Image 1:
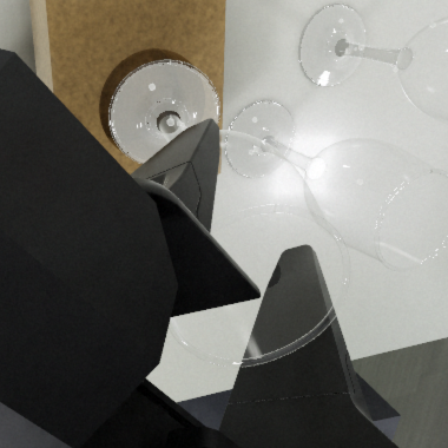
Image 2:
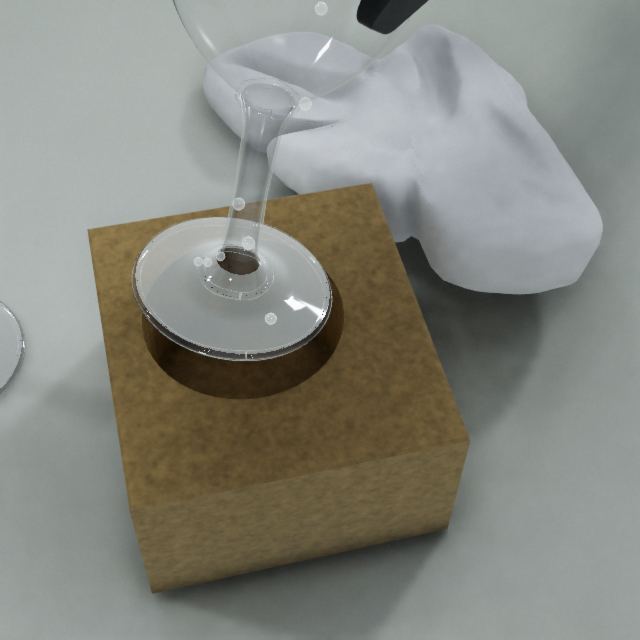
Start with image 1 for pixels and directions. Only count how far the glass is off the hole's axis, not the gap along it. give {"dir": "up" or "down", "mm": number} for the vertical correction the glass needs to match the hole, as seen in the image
{"dir": "up", "mm": 2.7}

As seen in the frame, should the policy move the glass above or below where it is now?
Above

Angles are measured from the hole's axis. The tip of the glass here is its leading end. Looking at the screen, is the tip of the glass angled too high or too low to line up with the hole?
Too high

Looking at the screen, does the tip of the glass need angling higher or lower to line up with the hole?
Lower

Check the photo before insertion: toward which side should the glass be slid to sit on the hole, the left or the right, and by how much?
The left, 2.1 mm

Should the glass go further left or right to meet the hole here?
left

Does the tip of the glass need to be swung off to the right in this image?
No.

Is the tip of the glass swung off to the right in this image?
Yes.

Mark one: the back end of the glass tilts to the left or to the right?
left
